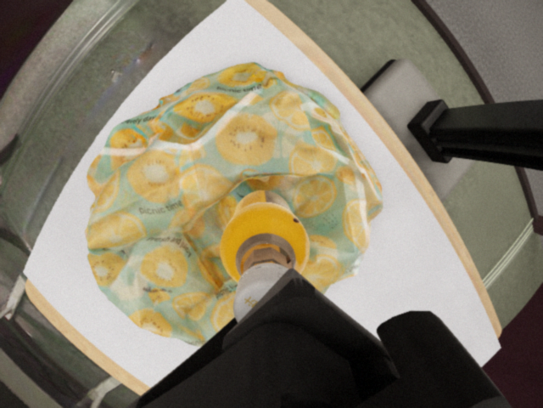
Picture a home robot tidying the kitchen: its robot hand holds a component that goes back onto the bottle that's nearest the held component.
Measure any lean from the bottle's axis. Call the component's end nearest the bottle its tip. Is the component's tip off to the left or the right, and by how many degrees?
The right, 4°
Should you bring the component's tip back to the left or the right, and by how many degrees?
The left, 4°
